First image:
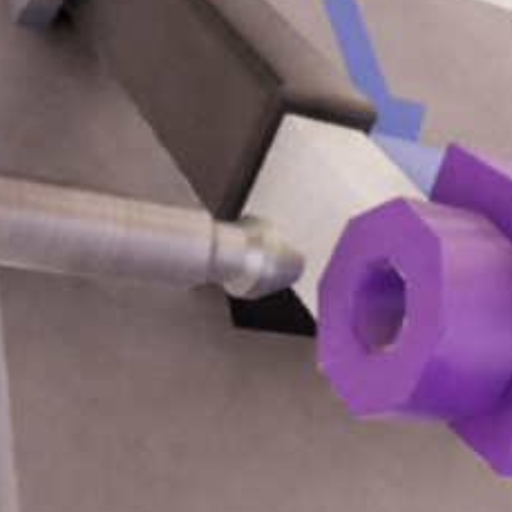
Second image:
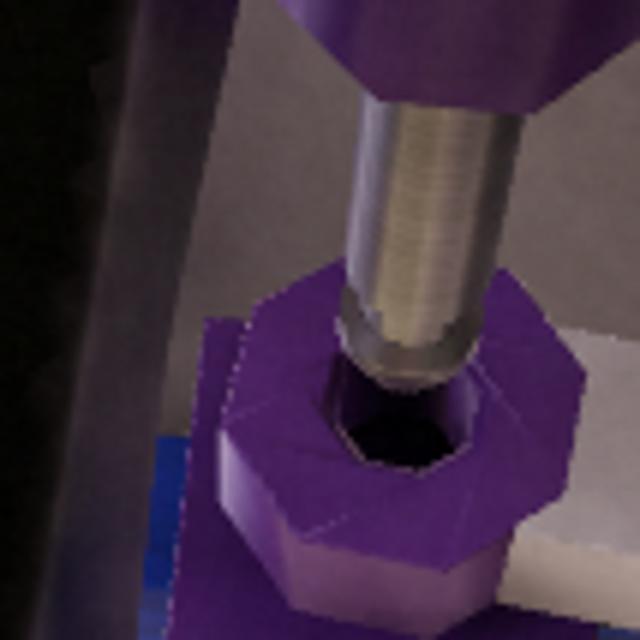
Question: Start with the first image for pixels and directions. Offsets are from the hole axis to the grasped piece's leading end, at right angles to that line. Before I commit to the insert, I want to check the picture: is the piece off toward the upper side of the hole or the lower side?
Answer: It's off toward the upper side in the picture.
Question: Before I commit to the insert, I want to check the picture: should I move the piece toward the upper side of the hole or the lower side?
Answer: Move it toward the lower side in the picture.
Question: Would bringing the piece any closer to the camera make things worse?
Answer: Yes
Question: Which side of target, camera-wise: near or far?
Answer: Near.
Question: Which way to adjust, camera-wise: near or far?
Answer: Far.
